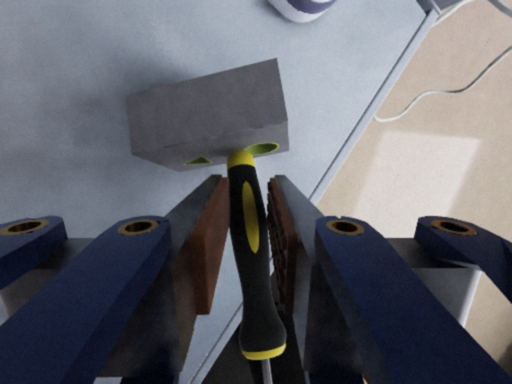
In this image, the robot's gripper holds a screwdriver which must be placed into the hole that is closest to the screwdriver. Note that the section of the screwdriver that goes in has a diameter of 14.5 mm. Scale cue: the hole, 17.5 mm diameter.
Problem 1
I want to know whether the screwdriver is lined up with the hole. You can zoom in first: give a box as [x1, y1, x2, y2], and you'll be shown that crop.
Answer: [170, 130, 310, 270]
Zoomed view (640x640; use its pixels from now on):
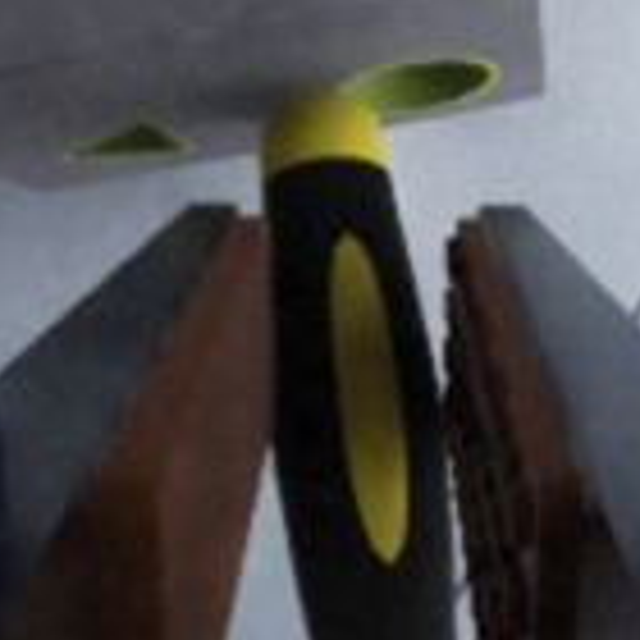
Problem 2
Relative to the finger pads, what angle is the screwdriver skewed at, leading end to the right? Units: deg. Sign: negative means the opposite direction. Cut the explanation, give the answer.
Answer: -7
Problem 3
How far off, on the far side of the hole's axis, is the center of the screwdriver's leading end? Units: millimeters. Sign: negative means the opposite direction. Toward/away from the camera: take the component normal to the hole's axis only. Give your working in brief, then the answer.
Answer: Leading end at [317, 109], hole at [413, 88]
Gap along the axis ≈ 1.7 mm
Pushed straight in, it lands at [314, 93]
Its miss has a component of 10.1 px nearer to the camera
Scale that way ≈ 2.69 px/mm
Offset = 10.1 / 2.69 = 3.8 mm
Final answer: -3.8
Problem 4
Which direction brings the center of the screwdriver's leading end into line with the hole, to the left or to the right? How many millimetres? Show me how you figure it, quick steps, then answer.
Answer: Leading end at [317, 109], hole at [413, 88]
Gap along the axis ≈ 1.7 mm
Pushed straight in, it lands at [314, 93]
Its miss has a component of 97.7 px to the left
Scale that way ≈ 9.17 px/mm
Offset = 97.7 / 9.17 = 10.7 mm
Final answer: 10.7 mm right
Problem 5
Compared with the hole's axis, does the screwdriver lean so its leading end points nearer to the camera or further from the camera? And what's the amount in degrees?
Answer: 14° further
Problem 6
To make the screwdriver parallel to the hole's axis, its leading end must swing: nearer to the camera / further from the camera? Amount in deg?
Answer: 14° nearer
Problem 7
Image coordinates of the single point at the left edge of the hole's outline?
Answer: [334, 100]
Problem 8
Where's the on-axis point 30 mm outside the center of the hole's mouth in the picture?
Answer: [456, 356]
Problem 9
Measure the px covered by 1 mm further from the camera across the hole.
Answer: 2.6
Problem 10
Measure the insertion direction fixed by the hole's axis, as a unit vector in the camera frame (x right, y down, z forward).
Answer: [-0.15, -0.98, 0.12]
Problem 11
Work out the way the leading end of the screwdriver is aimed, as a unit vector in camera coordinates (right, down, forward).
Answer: [-0.13, -0.93, 0.35]
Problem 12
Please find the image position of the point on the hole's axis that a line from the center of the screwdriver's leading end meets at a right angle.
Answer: [415, 103]
